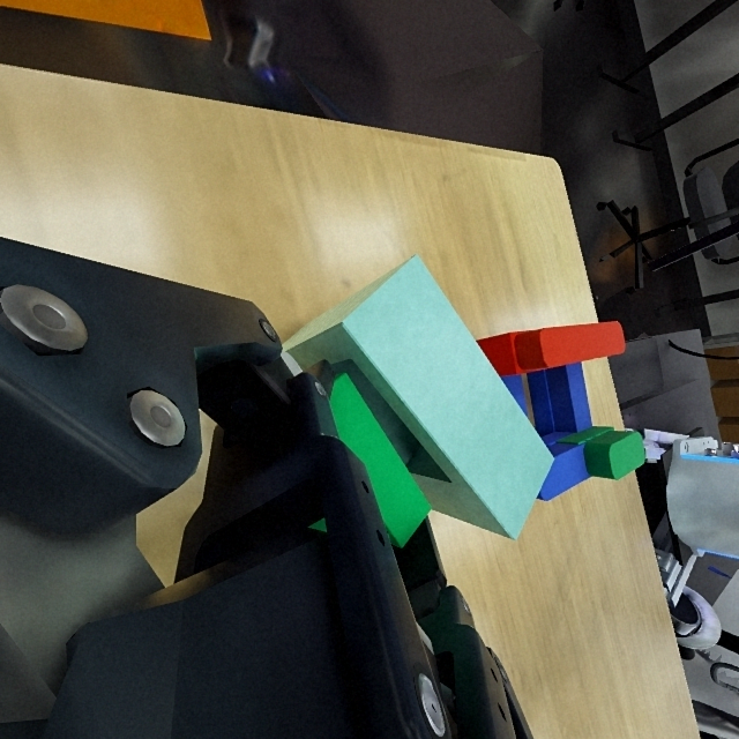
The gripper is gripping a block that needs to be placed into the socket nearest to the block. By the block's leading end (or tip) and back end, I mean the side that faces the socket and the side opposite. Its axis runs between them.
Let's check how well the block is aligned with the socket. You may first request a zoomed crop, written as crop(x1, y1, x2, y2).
crop(240, 300, 490, 550)
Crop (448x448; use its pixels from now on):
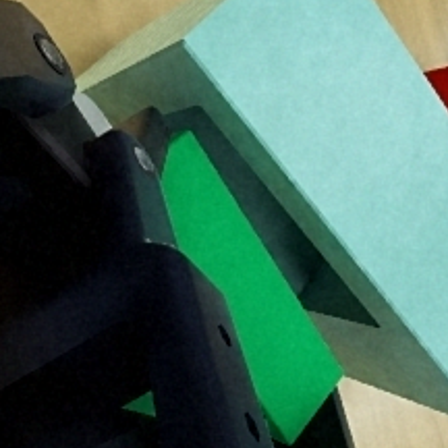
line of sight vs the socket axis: 68.9 degrees
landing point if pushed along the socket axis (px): [257, 221]
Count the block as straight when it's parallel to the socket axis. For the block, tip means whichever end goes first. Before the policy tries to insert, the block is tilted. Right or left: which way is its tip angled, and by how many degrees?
Right, 5.8 degrees
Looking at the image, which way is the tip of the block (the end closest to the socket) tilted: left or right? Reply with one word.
right
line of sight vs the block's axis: 66.3 degrees
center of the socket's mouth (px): [253, 222]
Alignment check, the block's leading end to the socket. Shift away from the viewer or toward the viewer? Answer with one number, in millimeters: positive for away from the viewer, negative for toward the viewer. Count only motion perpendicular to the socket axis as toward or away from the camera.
1.9
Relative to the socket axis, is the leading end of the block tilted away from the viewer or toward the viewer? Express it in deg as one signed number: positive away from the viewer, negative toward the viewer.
6.4
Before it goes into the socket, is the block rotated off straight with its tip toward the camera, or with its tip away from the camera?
It's rotated with its tip away from the camera.
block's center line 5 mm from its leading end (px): [215, 270]
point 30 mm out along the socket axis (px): [168, 324]
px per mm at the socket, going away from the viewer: 1.5
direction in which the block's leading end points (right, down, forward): [0.66, -0.53, 0.53]
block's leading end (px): [230, 255]
